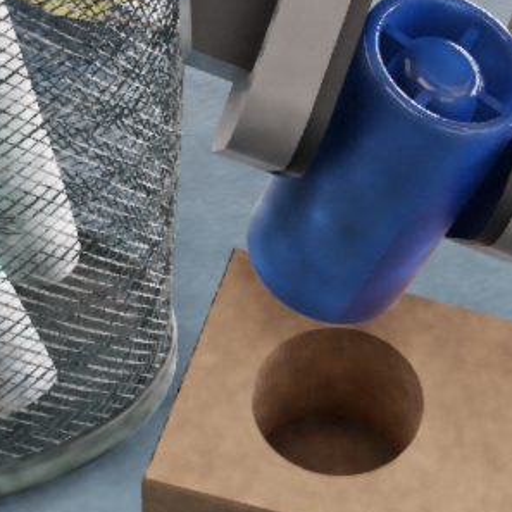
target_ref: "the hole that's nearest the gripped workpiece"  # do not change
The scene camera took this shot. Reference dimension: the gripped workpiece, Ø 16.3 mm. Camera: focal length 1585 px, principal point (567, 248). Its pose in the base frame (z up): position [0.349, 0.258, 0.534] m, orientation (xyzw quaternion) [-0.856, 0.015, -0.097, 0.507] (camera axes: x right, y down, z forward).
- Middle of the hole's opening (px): (338, 399)
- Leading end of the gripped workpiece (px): (328, 252)
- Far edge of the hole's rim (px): (349, 328)
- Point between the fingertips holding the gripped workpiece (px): (404, 124)
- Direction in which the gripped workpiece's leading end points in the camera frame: [-0.44, 0.52, 0.73]
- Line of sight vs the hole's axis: 31°
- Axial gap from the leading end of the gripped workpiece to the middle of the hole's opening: 16.2 mm
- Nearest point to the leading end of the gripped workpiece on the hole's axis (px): (353, 310)
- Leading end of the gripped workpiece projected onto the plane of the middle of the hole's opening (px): (314, 343)
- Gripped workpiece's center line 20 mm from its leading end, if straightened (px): (347, 115)
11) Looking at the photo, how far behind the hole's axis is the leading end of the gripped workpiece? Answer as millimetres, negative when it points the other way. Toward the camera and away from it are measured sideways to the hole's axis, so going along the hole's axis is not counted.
6.2
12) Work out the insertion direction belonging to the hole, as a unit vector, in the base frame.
[-0.01, 0.42, -0.91]
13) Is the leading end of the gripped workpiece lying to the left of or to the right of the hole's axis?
Left
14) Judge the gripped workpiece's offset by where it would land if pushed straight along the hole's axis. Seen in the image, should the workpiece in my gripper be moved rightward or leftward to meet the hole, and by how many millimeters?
Rightward, 3.3 mm
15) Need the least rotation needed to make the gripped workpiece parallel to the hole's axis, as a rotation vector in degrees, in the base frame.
[-2, -13, -6]
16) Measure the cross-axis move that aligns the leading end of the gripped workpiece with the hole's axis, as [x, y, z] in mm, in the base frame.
[2.7, -5.9, -2.7]
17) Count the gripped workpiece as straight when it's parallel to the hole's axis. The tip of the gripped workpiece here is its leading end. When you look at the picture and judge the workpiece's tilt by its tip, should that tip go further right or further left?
The tip should go further right.
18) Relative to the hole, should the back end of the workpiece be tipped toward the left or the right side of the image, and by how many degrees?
Toward the left side, 15 degrees
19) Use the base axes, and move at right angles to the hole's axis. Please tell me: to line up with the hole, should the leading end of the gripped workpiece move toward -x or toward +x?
+x
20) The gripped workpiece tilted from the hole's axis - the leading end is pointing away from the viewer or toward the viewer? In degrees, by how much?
Away, 1°
